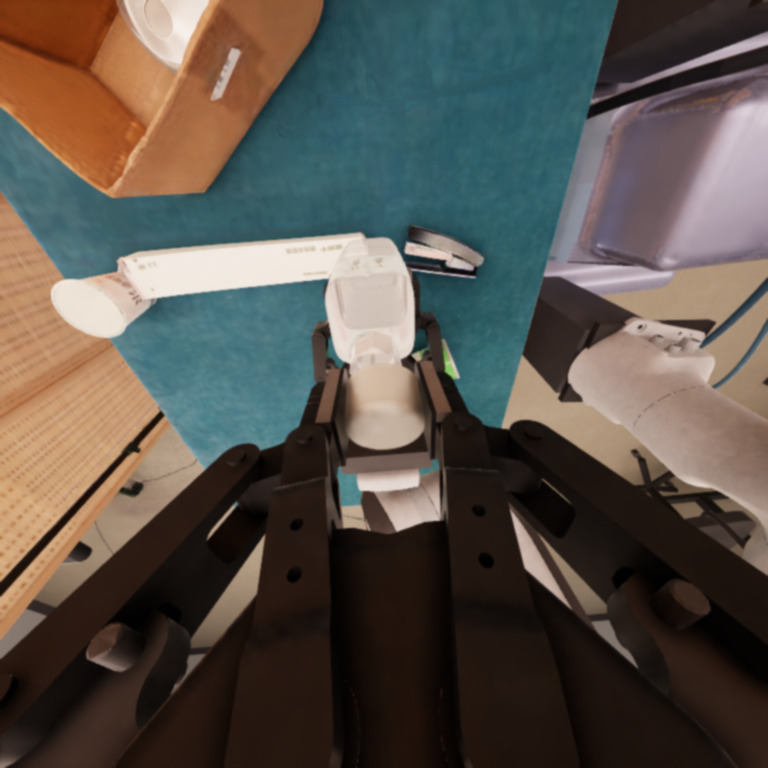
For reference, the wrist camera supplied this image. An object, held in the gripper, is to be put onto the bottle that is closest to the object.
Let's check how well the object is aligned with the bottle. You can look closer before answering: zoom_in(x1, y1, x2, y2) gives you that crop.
zoom_in(280, 300, 440, 460)
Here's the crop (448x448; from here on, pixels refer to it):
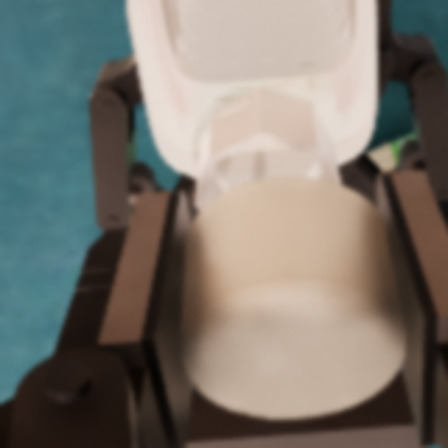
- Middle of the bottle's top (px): (268,198)
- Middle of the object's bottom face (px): (287,252)
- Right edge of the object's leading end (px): (389,246)
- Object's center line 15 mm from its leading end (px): (292,329)
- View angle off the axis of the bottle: 34 deg
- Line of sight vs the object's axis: 48 deg
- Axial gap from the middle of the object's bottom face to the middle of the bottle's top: 19.3 mm
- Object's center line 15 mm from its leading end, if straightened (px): (291,317)
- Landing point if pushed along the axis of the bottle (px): (283,185)
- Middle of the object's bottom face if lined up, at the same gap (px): (270,265)

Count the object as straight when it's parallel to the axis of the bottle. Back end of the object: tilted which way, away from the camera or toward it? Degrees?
Away from the camera, 10°

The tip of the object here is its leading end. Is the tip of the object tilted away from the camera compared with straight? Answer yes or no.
no

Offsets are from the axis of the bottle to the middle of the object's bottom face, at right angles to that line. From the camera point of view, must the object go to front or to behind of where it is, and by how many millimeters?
To behind, 2.6 mm

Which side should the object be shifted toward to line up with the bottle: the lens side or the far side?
the far side

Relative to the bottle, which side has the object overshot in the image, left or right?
Right

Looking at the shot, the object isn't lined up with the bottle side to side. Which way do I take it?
Left
